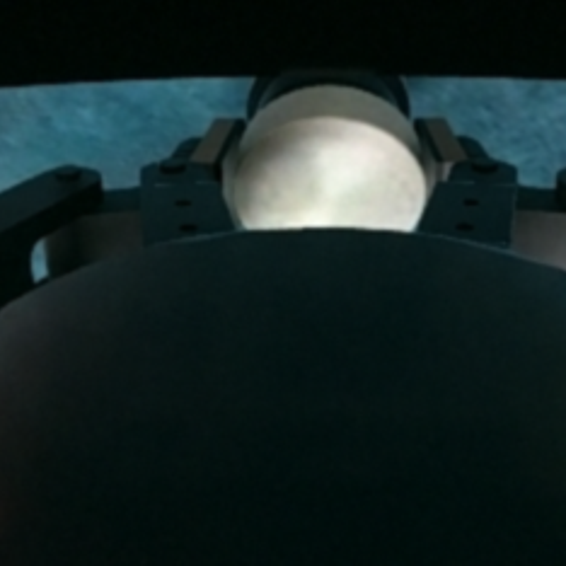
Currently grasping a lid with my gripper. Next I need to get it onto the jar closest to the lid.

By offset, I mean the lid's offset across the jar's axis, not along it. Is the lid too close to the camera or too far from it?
Too close
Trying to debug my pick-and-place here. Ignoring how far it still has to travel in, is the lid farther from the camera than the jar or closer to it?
Closer
